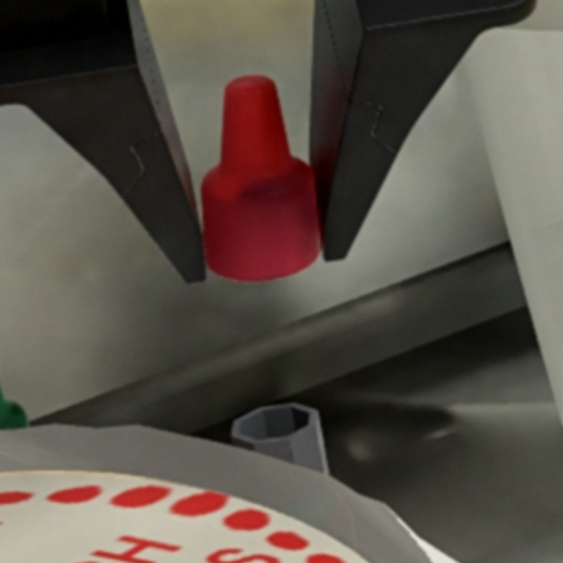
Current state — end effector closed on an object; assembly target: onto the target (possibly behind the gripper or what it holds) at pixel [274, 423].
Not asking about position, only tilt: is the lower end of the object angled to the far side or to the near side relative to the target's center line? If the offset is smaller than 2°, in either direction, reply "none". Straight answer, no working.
none
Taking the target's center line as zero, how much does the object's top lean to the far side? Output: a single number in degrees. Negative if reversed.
0
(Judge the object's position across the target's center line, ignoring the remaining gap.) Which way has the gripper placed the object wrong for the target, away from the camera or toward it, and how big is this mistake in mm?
Toward the camera, 7.1 mm.
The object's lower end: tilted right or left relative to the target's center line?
Left
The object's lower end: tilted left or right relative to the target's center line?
Left
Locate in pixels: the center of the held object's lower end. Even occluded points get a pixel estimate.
[263, 261]
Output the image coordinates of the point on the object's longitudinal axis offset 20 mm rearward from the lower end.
[251, 155]
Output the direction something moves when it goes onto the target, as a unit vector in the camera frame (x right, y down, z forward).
[0.18, 0.87, 0.45]
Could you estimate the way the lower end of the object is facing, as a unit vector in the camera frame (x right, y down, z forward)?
[0.13, 0.88, 0.45]
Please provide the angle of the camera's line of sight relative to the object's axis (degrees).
68°
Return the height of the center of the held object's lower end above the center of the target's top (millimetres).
34.7 mm
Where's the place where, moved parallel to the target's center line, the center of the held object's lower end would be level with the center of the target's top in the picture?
[294, 435]
